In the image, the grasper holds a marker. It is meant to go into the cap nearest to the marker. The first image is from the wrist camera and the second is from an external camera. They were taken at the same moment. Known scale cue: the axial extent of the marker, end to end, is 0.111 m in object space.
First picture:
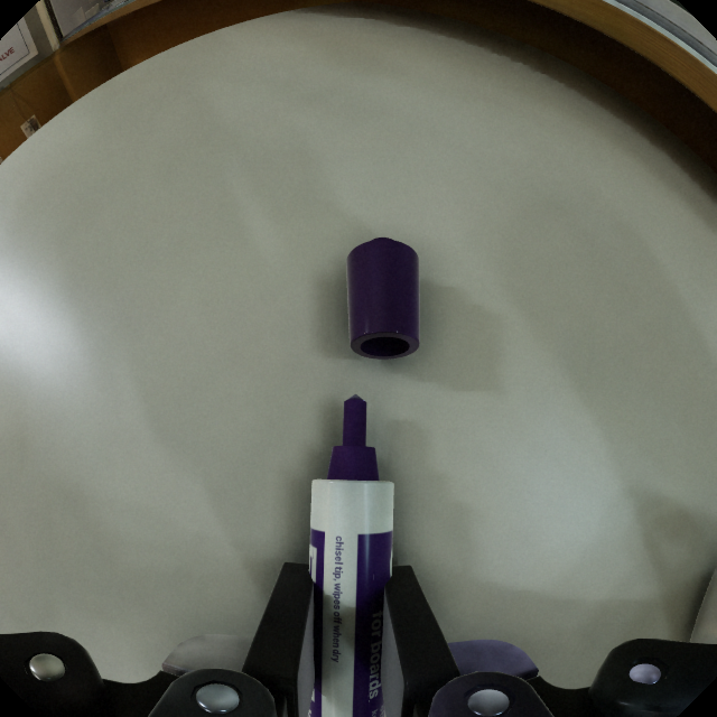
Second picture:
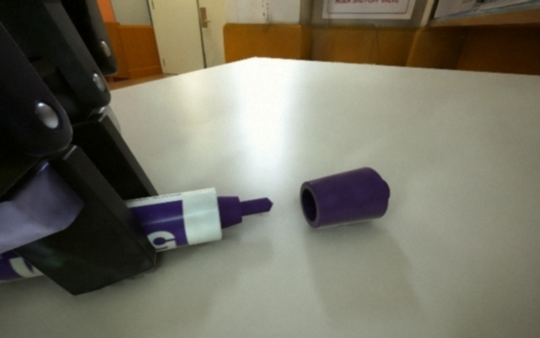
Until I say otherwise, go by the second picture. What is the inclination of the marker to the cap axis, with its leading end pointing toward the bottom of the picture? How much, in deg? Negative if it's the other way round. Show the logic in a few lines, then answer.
Leading end at (273, 203)
30 mm back along its center line: (183, 218)
If it were straight, that would be at (184, 220)
The difference has a component of 2.1 px toward the top of the picture
At about 3.16 px/mm, that's 2.1 / 3.16 = 0.7 mm
Its rear end leans asin(0.7 / 30) = 1° that way, so its leading end points toward the bottom of the picture
Answer: +1
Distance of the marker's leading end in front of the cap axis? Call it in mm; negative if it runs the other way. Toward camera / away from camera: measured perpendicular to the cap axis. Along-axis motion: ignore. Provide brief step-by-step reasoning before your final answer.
The second picture: leading end at (273, 203), cap at (308, 205)
The first picture: leading end at (355, 393), cap at (385, 347)
Let g be the gap along the axis, d the offset away from the second picture's camera, and s the offset downward in the second picture
s ≈ -2.9 mm
In the second picture it looks 11.9 mm out along the axis: 0.93 g + 0.38 d + 0.01 s = 11.9
In the first picture it looks -6.6 mm across the axis (right is positive): -0.81 d + 0.59 s = -6.6
Solving: g = 10.4 mm, d = 6.0 mm
Answer: -6.0
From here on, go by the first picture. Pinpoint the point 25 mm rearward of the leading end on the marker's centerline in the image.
(352, 509)
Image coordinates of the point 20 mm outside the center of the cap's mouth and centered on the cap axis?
(386, 436)
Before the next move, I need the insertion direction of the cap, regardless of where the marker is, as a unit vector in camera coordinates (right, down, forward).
[0.01, -0.93, 0.36]
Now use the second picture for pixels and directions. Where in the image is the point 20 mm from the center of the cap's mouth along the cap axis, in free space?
(250, 216)
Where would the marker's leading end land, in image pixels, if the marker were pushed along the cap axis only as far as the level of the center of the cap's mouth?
(300, 198)
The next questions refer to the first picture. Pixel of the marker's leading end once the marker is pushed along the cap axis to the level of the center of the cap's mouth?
(356, 349)
